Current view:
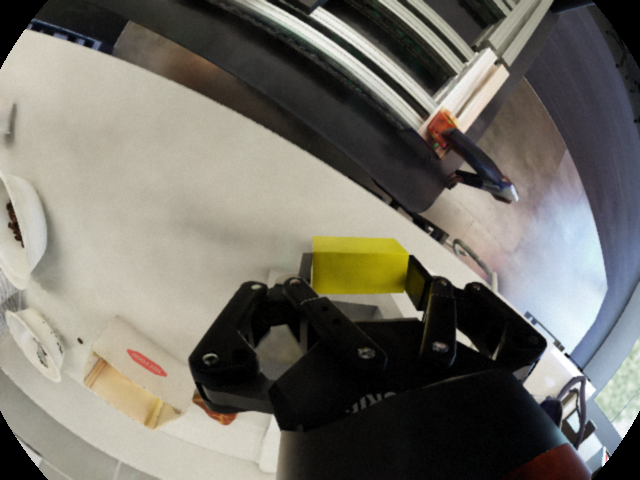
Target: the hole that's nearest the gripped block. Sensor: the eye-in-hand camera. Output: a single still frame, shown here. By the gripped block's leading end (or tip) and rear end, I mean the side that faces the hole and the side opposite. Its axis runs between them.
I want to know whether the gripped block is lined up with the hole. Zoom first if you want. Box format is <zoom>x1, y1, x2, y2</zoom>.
<zoom>250, 230, 410, 390</zoom>
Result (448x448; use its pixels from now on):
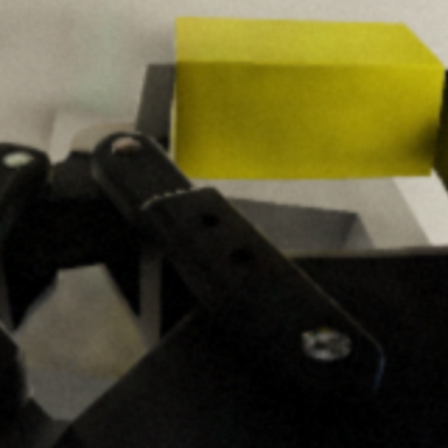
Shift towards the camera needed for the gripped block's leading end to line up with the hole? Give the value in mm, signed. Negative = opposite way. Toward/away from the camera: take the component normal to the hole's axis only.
0.0
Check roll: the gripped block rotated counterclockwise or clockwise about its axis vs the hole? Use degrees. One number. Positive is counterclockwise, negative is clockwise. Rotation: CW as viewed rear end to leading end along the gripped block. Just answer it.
-4
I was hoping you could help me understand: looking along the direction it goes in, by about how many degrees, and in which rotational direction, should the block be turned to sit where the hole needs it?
4° counterclockwise
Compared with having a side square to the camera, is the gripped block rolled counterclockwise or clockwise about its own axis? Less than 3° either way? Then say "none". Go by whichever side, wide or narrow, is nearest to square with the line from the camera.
Counterclockwise
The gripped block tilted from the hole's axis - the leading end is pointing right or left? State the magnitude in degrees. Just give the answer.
Right, 11°
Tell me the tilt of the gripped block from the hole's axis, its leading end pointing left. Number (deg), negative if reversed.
-11
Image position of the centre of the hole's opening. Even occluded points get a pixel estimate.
[268, 233]
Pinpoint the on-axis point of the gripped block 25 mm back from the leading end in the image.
[307, 56]
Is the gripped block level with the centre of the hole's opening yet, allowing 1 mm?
No
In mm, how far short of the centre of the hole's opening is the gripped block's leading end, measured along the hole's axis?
26.2 mm
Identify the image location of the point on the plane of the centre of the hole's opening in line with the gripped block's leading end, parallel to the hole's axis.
[268, 233]
